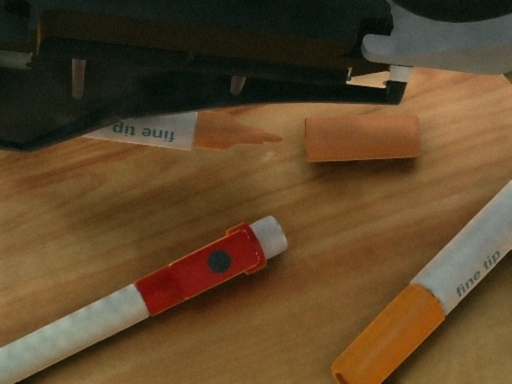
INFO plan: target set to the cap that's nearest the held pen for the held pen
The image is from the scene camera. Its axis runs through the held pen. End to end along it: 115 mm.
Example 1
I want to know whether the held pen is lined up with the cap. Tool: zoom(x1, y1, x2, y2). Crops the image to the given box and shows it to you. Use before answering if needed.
zoom(170, 50, 330, 210)
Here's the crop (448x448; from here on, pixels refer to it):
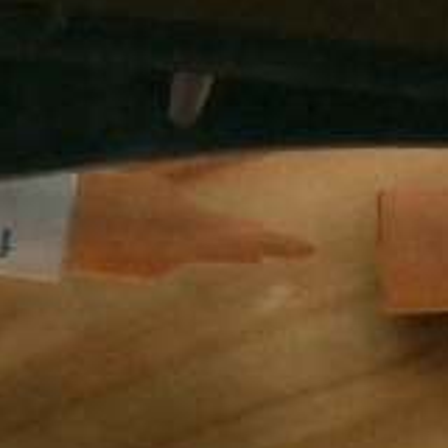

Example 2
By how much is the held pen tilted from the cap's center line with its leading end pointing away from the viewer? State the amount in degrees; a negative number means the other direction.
9

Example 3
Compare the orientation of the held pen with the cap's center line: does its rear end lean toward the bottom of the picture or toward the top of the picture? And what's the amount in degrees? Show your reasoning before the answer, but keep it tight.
Leading end at (313, 250)
20 mm back along its center line: (110, 224)
If it were straight, that would be at (109, 257)
The difference has a component of 32.8 px toward the top of the picture
At about 10.23 px/mm, that's 32.8 / 10.23 = 3.2 mm
Its rear end leans asin(3.2 / 20) = 9° that way, so its leading end points toward the bottom of the picture
So: 9° up
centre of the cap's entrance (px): (381, 250)
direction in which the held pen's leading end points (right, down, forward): [0.99, 0.12, 0.07]
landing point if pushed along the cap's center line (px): (379, 247)
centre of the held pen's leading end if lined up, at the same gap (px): (315, 252)
